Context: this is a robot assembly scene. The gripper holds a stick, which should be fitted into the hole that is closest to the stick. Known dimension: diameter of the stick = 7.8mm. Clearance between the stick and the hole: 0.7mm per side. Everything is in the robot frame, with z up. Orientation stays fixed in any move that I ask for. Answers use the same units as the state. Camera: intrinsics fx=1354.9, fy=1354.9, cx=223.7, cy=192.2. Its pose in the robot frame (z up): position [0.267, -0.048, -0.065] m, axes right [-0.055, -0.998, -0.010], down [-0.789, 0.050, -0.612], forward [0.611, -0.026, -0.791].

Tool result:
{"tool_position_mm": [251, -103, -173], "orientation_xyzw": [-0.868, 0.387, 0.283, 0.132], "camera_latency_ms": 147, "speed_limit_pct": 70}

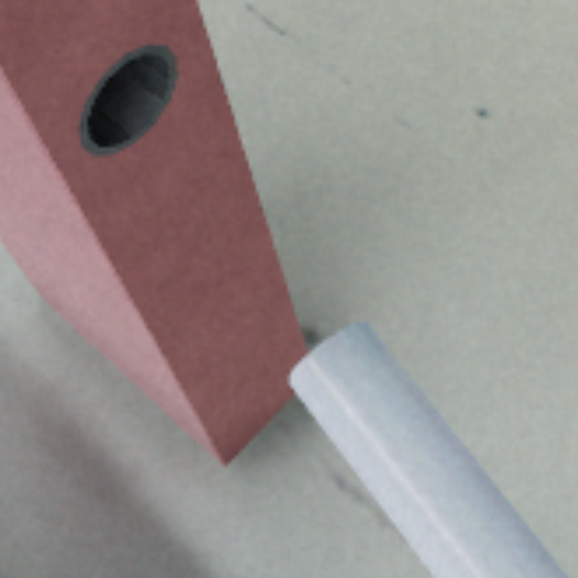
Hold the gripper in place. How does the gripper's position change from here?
[0, 0, 0]
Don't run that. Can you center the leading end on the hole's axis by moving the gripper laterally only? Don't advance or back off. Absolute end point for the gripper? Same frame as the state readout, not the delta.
[253, -105, -166]
